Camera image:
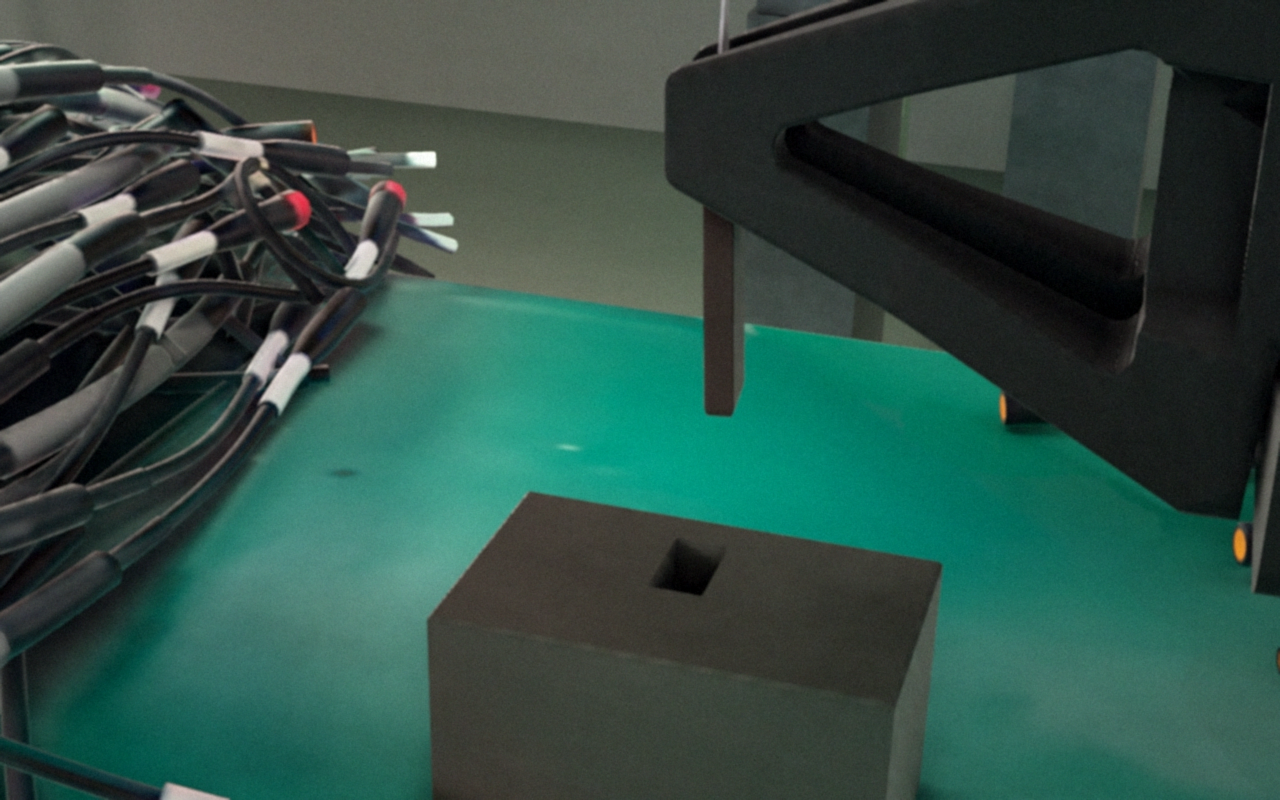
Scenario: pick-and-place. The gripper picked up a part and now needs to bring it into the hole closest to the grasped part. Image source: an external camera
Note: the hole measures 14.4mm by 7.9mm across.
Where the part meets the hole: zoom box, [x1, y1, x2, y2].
[380, 90, 990, 700]
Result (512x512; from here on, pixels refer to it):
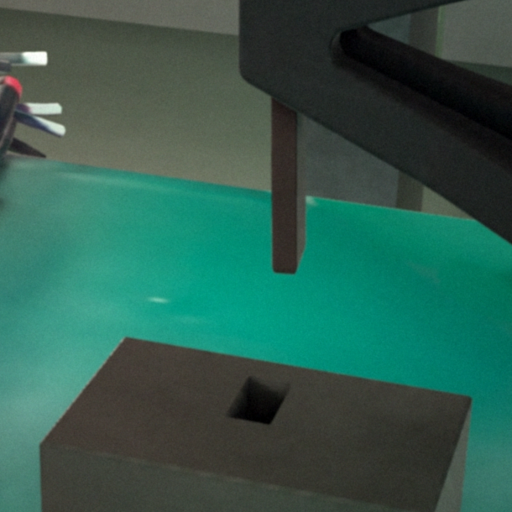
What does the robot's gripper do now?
Swing the part's tail end 2.5° to the right, pivoting on its lower end. Turn it 6.2° clockwise, as seen from its tail end. Shift the part 3.9 mm to the left. Then push it straight in.
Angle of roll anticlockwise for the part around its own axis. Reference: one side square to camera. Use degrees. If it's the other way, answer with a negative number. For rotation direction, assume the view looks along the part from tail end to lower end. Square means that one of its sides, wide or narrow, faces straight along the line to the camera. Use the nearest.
-9.0
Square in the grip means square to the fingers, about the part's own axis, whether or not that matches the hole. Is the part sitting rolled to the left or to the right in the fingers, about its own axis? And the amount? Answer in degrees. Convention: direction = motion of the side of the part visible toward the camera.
Right, 6.2°
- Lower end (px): (289, 264)
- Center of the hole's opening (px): (259, 399)
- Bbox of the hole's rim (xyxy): [224, 375, 293, 425]
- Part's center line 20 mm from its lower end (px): (288, 147)
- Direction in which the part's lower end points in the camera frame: [0.02, 0.91, 0.42]
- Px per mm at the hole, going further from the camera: 3.0
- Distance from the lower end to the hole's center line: 4.1 mm
